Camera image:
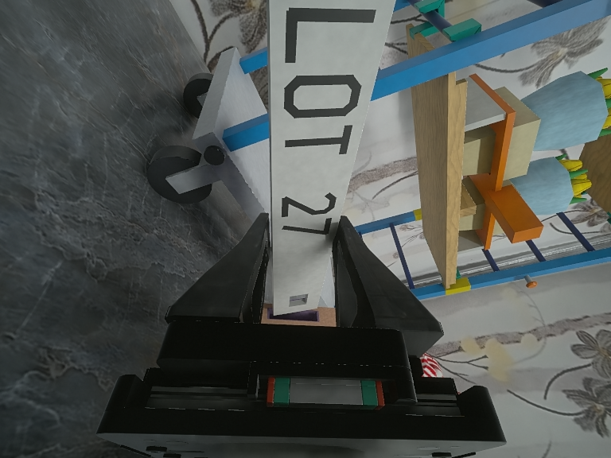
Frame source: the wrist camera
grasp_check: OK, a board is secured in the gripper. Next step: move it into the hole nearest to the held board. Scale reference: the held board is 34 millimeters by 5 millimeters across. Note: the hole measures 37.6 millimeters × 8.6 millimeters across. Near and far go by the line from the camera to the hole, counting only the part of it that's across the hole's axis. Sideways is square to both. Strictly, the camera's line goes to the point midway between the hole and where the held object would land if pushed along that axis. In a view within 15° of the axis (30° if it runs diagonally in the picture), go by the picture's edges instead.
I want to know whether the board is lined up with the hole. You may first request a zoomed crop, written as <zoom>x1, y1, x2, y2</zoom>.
<zoom>230, 200, 370, 340</zoom>
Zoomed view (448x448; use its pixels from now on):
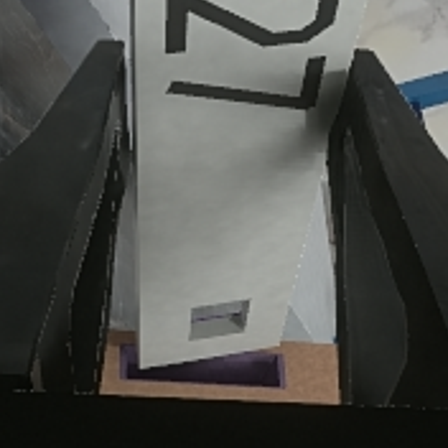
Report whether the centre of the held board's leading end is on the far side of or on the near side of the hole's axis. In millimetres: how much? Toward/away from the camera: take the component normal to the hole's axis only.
2.9 mm to the far side
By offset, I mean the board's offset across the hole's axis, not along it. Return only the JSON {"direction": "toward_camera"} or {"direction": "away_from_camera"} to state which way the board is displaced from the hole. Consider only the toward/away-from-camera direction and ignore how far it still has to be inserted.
{"direction": "away_from_camera"}
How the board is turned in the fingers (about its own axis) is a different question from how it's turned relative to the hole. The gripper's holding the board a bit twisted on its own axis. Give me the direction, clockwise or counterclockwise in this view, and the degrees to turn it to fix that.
Clockwise, 12°
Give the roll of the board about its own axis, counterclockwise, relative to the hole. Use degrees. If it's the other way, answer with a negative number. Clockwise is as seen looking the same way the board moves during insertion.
9
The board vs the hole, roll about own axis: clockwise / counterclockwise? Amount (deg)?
9 degrees counterclockwise
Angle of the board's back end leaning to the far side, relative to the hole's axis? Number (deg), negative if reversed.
-7
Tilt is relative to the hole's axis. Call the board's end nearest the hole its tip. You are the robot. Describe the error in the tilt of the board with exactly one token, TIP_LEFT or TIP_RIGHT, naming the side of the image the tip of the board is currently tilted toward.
TIP_RIGHT
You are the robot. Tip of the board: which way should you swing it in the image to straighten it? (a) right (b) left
b
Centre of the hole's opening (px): [203, 366]
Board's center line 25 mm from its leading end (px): [213, 300]
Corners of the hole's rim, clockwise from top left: [126, 344], [277, 354], [280, 387], [125, 379]
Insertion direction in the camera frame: [-0.25, 0.65, 0.72]
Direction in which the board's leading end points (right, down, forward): [-0.08, 0.62, 0.78]
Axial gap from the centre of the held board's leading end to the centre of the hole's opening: 3.5 mm
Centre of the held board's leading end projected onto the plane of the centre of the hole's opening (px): [205, 354]
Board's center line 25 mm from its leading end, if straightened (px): [233, 295]
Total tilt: 11 degrees
